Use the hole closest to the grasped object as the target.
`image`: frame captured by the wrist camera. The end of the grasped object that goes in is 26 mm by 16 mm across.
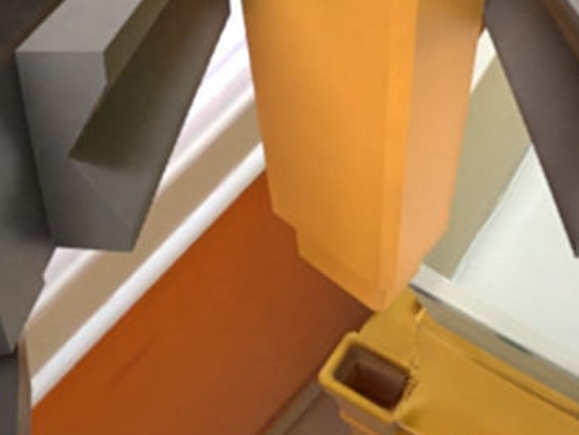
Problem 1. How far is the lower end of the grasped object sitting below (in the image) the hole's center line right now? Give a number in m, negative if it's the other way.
-0.0074

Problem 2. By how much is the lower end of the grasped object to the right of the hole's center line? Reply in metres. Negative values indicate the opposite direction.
-0.0002

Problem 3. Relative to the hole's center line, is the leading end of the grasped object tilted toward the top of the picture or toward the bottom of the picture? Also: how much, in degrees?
12° down

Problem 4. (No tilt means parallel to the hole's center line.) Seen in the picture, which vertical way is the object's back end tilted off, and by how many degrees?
Up, 12°

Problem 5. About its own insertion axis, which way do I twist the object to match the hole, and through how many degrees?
Counterclockwise, through 7 degrees.

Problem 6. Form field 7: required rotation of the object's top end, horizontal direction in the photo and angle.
Left, 2°

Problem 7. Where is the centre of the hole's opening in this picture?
(369, 377)

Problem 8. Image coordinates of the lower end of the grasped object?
(358, 259)

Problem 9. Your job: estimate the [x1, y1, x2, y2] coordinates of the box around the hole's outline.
[329, 343, 409, 412]

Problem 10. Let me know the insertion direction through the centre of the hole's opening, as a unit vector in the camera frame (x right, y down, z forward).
[0.04, 0.50, 0.87]

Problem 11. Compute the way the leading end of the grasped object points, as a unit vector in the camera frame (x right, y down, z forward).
[0.01, 0.67, 0.75]

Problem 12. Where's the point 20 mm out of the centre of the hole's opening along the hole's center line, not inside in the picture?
(368, 370)

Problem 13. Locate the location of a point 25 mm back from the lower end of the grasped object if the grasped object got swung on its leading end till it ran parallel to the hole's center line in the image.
(354, 224)

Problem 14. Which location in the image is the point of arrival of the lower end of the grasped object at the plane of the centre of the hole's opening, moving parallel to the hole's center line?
(368, 359)
